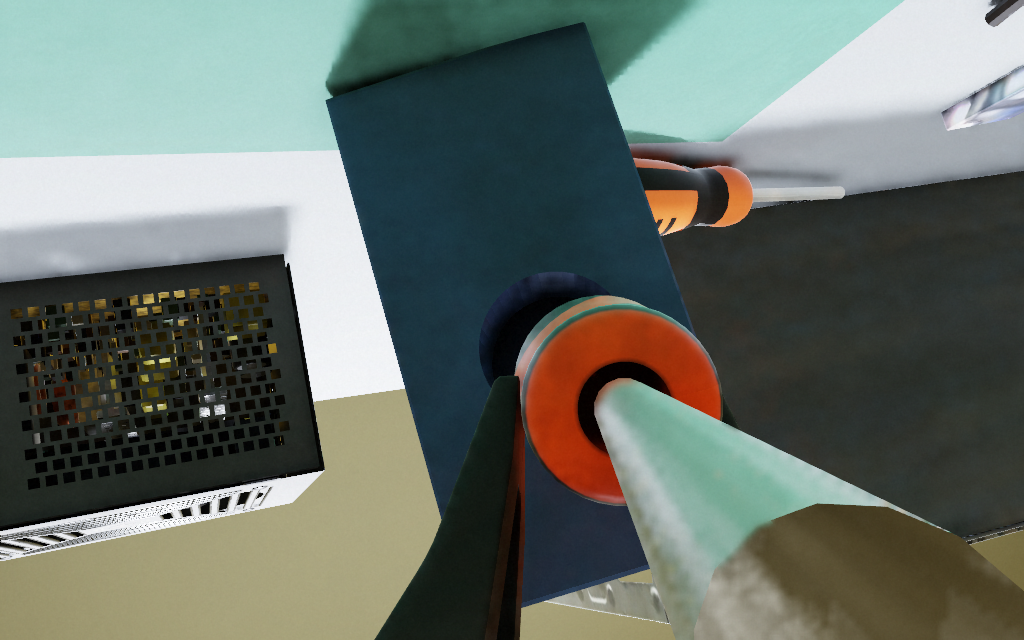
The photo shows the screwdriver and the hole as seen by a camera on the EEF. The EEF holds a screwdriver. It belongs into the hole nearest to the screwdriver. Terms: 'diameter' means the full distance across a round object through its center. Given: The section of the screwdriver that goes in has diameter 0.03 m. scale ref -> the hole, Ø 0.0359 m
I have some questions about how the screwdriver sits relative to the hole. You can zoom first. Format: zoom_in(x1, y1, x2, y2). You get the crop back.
zoom_in(410, 80, 840, 510)
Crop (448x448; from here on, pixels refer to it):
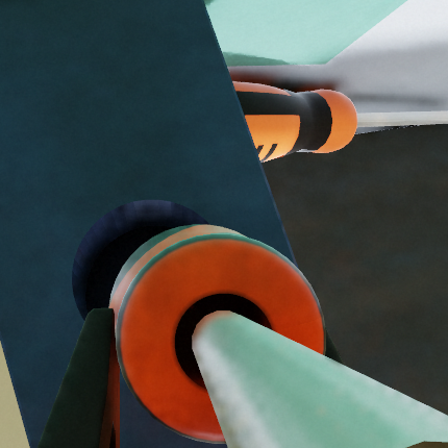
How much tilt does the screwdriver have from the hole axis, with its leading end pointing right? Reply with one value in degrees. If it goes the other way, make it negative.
-1
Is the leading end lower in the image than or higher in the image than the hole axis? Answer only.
Lower
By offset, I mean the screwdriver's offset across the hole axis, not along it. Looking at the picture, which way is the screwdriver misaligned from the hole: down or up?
Down
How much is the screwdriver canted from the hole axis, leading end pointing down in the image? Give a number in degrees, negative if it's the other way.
-9
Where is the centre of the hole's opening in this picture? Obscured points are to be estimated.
(151, 277)
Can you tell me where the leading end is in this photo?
(191, 306)
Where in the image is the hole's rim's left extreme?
(71, 278)
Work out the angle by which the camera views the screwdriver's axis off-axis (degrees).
2 degrees
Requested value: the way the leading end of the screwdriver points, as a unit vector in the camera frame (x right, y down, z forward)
[0.07, 0.03, 1.00]
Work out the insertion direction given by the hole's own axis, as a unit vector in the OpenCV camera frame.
[0.09, 0.19, 0.98]
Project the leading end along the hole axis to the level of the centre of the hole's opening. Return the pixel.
(191, 307)
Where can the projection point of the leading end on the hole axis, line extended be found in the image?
(150, 275)
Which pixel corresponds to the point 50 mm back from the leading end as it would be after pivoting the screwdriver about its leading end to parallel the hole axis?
(190, 267)
